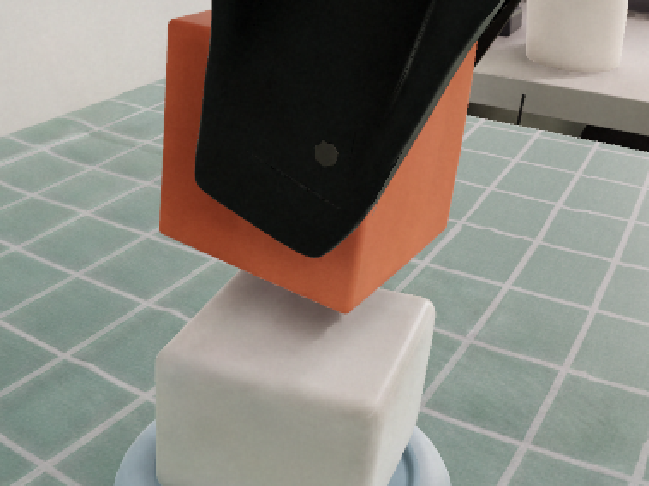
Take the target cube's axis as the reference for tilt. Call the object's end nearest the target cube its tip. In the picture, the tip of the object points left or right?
left

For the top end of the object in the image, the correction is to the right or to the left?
left

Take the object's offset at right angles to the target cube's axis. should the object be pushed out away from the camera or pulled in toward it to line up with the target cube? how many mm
pulled in toward the camera, 16.6 mm

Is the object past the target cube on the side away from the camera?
Yes

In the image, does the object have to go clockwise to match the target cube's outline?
No.

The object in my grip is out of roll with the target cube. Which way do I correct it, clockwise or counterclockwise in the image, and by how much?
Counterclockwise, by 12°.

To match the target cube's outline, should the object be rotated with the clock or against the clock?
against
